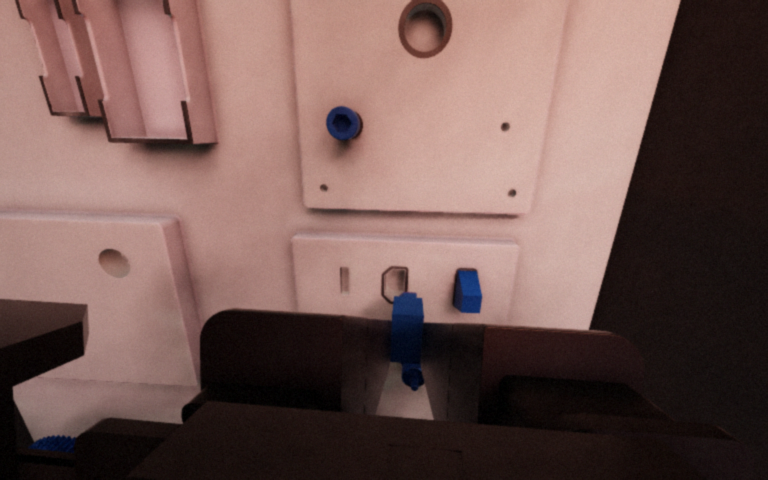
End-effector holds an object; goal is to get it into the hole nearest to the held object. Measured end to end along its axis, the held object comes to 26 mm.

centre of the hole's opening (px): [394, 285]
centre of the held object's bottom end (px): [406, 308]
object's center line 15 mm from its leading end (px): [406, 324]
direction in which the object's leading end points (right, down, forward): [0.08, -0.25, 0.97]
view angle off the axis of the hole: 27.5°
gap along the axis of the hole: 21.2 mm
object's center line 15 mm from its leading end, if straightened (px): [407, 327]
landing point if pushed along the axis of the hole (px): [406, 287]

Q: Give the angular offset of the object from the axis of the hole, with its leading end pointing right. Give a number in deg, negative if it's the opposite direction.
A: 1.3

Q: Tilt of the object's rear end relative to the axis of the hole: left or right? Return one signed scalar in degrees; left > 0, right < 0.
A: 1.3

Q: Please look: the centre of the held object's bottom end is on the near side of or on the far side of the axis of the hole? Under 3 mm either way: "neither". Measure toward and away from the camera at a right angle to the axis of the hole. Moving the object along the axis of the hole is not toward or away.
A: neither

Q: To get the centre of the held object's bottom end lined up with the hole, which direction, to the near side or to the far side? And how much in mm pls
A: 0.8 mm to the near side

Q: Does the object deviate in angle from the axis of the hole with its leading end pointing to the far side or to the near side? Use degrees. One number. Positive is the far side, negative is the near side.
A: 4.7

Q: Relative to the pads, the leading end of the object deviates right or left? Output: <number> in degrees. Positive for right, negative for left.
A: -0.1

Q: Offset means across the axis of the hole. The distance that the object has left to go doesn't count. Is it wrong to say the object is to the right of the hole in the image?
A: No

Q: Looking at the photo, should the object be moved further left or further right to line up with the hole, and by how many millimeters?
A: Further left, 6.3 mm
